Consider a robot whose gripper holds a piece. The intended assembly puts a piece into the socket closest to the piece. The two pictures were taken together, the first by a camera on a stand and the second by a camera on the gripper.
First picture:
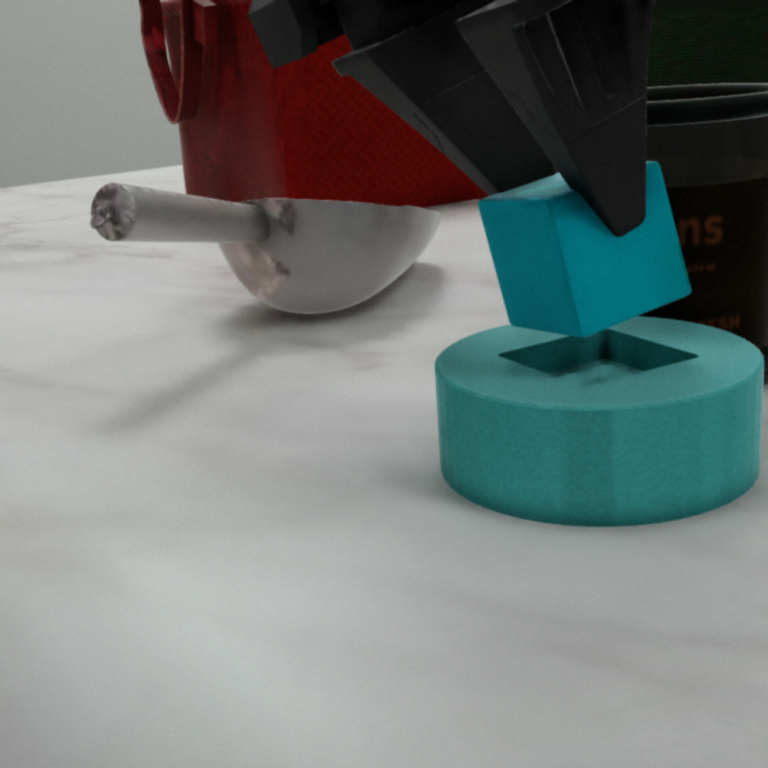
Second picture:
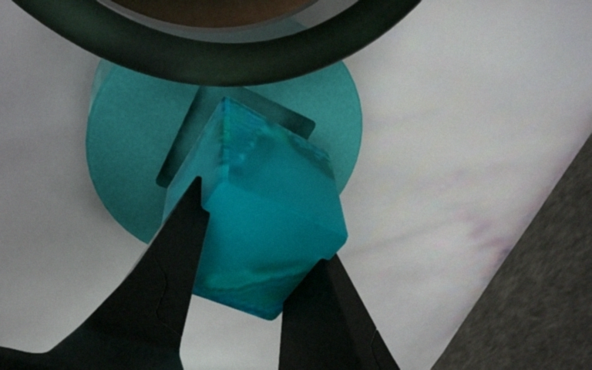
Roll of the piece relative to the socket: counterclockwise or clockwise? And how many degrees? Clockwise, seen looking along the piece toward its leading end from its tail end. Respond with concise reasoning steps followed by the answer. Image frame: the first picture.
Across its leading end, its midline runs from (541, 333) to (650, 289)
Matched to the socket, that would run from (543, 333) to (648, 289)
So it's rolled about 3° clockwise
Answer: Clockwise, 3°
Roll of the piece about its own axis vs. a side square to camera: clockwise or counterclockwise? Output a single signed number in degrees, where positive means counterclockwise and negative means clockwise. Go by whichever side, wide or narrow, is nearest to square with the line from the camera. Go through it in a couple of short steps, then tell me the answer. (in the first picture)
Across its leading end, its midline runs from (541, 333) to (650, 289)
Square to the camera, that would run from (530, 325) to (665, 295)
So it's rolled about 34° counterclockwise
Answer: +34
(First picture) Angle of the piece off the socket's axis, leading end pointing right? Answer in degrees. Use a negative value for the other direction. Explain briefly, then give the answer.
Leading end at (597, 311)
30 mm back along its center line: (575, 210)
If it were straight, that would be at (596, 207)
The difference has a component of 20.7 px left
At about 3.61 px/mm, that's 20.7 / 3.61 = 5.7 mm
Its tail end leans asin(5.7 / 30) = 11° that way, so its leading end points right
Answer: +11
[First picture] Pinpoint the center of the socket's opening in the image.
(594, 354)
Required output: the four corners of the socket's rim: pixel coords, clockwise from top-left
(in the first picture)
(493, 353), (605, 327), (702, 356), (582, 387)
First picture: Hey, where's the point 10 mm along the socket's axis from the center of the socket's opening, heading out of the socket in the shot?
(594, 322)
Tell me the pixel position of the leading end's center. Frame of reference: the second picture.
(246, 169)
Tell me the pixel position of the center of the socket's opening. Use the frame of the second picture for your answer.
(235, 152)
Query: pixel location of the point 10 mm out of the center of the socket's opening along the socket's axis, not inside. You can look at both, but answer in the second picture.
(241, 166)
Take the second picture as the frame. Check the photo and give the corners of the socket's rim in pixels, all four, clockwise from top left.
(208, 69), (317, 122), (258, 219), (150, 182)
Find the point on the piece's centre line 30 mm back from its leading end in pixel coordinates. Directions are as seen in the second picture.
(250, 232)
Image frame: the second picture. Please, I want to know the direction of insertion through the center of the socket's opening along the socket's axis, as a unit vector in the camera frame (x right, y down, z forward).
[-0.30, -0.51, 0.81]
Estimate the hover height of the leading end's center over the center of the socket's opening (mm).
13.3 mm
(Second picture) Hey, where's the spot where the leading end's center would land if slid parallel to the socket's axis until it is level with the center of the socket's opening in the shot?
(238, 151)
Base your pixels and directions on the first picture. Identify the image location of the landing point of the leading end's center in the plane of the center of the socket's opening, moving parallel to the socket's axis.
(597, 354)
